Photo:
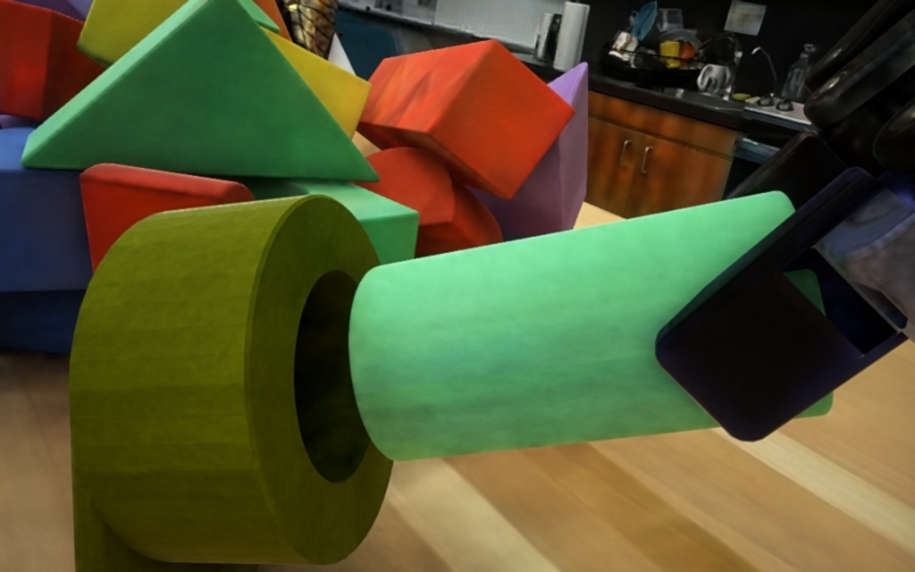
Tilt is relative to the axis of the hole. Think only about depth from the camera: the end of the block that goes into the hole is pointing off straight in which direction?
Away from the camera
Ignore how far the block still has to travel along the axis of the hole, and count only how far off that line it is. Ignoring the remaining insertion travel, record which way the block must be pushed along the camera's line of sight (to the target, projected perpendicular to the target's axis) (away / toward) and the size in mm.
Toward, 2 mm
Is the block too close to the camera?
No.
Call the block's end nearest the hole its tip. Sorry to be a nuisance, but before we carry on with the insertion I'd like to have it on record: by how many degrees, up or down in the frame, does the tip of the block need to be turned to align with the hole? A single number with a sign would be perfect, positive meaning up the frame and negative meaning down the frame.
+5°
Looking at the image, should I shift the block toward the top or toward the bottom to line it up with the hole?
Shift it toward the bottom of the image.
